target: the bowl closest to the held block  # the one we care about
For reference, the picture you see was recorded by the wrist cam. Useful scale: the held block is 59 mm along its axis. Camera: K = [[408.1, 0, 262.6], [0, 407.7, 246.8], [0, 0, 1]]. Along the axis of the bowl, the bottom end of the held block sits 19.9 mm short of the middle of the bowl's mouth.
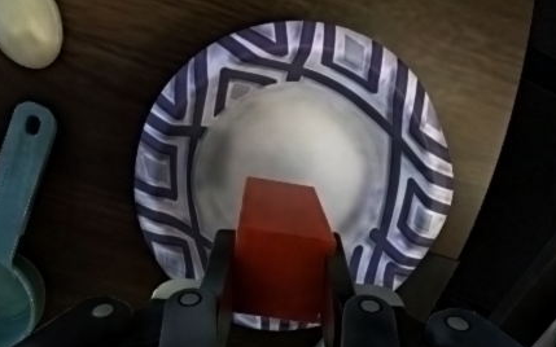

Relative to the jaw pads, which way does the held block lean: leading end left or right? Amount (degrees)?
left, 2 degrees

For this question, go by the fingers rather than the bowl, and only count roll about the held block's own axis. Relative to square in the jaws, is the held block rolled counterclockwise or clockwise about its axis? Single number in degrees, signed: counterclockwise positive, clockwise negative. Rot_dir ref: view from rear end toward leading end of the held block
-7
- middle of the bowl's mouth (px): [289, 199]
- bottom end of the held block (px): [274, 213]
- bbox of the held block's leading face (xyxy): [236, 175, 315, 249]
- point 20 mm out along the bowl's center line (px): [291, 213]
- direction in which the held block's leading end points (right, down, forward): [0.00, -0.41, 0.91]
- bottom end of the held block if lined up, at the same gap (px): [291, 213]
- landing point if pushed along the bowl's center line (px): [275, 199]
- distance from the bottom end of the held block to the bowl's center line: 7.1 mm
